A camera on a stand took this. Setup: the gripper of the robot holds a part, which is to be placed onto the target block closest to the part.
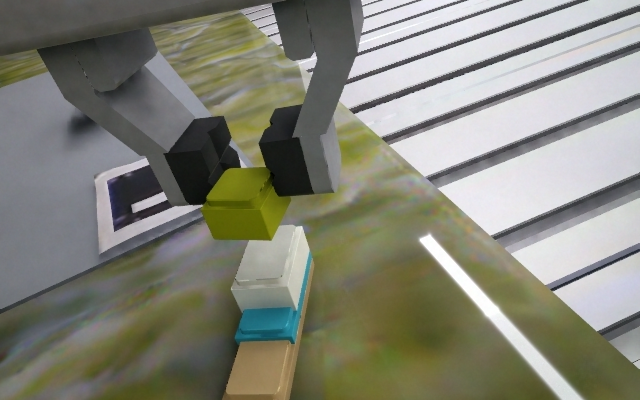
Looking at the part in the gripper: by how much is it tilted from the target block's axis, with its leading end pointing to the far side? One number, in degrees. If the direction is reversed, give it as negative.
1
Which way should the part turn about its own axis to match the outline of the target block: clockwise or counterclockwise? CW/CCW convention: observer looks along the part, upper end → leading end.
Counterclockwise
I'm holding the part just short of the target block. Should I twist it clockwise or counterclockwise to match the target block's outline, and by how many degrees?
Counterclockwise, 8 degrees.
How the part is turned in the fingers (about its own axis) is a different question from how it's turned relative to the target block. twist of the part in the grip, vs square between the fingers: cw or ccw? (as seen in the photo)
cw
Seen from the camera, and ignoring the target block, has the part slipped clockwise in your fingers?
Yes
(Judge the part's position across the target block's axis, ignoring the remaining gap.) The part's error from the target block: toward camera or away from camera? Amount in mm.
Toward camera, 2.5 mm.
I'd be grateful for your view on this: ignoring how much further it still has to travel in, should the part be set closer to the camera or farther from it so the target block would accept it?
farther
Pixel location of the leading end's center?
(253, 219)
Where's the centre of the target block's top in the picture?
(266, 250)
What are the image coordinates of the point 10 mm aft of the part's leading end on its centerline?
(241, 187)
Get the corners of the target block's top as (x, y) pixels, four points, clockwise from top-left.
(252, 227), (296, 223), (282, 278), (232, 281)
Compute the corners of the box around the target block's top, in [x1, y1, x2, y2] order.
[232, 223, 296, 281]
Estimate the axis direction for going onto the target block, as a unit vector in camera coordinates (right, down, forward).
[0.22, 0.80, 0.57]
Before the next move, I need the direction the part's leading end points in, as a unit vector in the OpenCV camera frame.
[0.21, 0.79, 0.57]
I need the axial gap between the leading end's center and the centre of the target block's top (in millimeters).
13.0
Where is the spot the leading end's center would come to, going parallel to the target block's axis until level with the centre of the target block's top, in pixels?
(268, 256)
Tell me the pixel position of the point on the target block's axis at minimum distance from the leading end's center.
(252, 214)
